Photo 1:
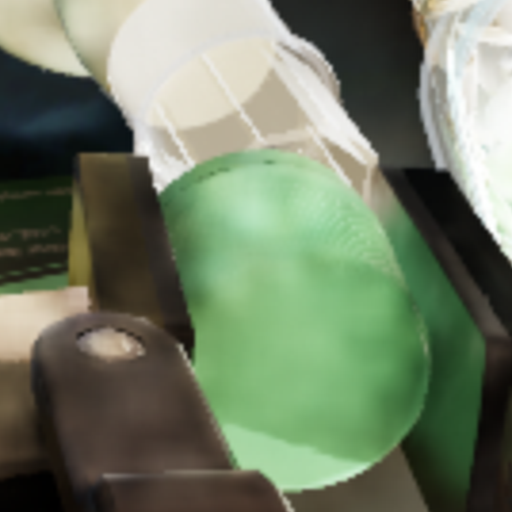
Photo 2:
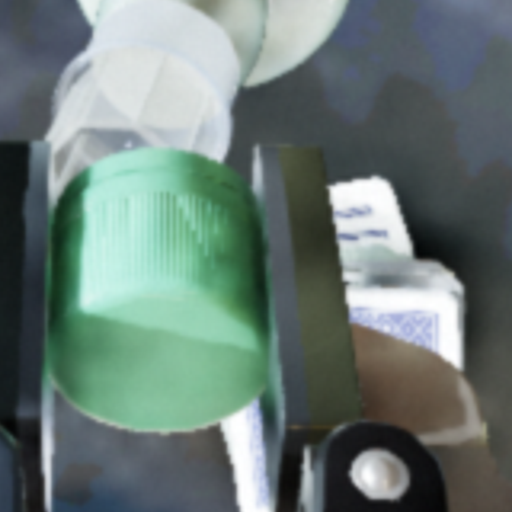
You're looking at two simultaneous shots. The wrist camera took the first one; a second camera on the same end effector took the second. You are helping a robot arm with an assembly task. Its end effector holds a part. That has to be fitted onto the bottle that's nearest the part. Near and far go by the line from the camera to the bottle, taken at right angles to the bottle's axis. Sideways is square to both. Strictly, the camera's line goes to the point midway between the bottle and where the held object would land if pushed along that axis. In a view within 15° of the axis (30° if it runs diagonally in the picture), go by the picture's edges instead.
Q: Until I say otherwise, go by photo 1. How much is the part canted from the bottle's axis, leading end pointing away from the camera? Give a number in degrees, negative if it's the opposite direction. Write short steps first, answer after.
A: If it were straight, the part would be seen about 45° from end-on
It's seen about 31° from end-on
Its rear end leans 45 - 31 = 14° closer to the camera, so its leading end points farther from the camera
Answer: 14
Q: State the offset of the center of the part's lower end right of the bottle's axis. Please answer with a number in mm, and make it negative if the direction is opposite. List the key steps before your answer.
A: Leading end at [254, 259], bottle at [291, 204]
Gap along the axis ≈ 7.2 mm
Pushed straight on, it lands at [228, 215]
Its miss has a component of 59.5 px left
Scale that way ≈ 9.49 px/mm
Offset = 59.5 / 9.49 = 6.3 mm
Answer: -6.3
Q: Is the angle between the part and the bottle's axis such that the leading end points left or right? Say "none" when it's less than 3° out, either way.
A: right
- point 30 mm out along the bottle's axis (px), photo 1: [423, 406]
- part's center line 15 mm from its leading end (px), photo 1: [281, 341]
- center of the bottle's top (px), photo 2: [114, 185]
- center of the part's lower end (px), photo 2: [157, 223]
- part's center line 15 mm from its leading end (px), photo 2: [159, 322]
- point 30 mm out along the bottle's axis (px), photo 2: [47, 345]
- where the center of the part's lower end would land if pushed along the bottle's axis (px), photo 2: [169, 188]
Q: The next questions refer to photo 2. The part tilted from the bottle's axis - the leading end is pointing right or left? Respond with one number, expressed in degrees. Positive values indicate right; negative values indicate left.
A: -15
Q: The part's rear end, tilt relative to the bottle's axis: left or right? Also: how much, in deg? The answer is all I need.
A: 15° right
